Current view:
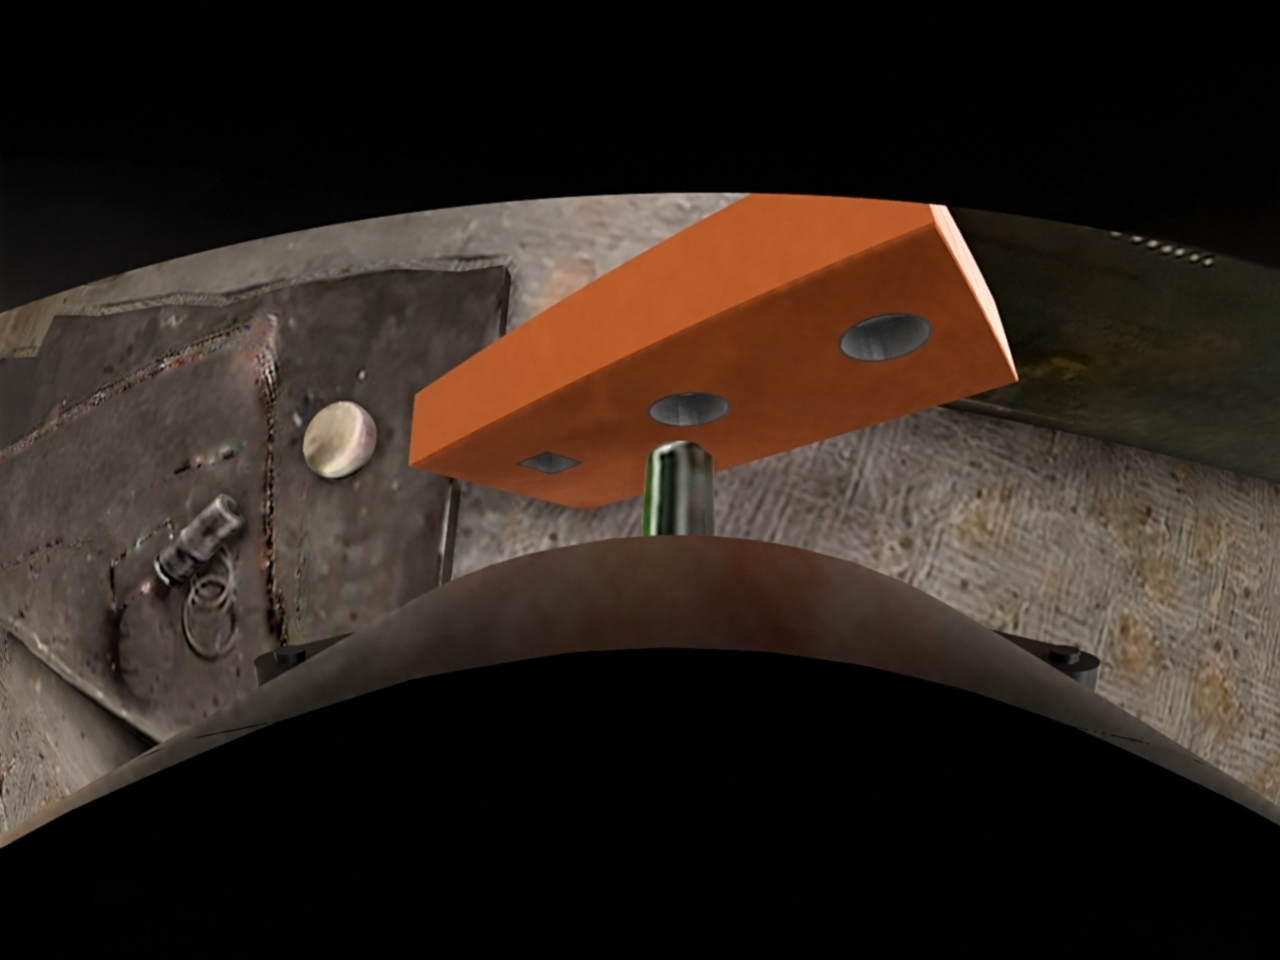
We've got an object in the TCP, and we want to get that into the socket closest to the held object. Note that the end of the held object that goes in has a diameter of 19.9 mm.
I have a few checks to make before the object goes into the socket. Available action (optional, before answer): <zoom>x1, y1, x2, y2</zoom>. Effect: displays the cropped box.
<zoom>570, 380, 760, 570</zoom>
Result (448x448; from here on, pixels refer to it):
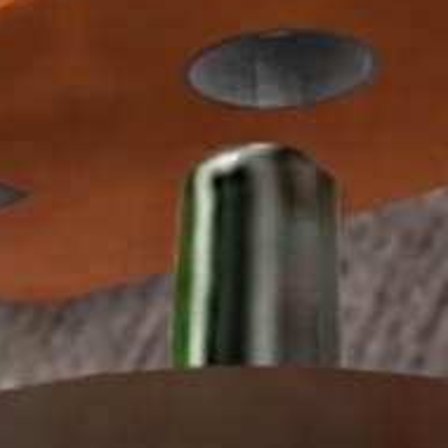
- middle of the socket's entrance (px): (280, 71)
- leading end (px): (258, 161)
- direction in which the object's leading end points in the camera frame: [0.03, -0.96, 0.27]
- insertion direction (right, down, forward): [-0.04, -0.95, 0.31]
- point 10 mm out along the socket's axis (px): (286, 143)
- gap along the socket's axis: 12.9 mm
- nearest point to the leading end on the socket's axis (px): (287, 164)
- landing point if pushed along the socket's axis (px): (252, 67)
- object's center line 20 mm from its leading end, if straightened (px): (268, 316)
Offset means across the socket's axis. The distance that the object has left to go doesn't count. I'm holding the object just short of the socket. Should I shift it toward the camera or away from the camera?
I should shift it away from the camera.
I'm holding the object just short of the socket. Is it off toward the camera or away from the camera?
It's off toward the camera.
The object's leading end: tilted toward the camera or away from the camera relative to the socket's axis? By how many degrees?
toward, 2 degrees
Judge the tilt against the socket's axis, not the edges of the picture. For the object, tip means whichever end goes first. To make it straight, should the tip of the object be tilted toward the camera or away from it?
The tip should be tilted 2° away from the camera.
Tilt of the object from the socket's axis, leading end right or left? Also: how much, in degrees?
right, 4 degrees
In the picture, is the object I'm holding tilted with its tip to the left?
No
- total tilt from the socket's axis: 5 degrees
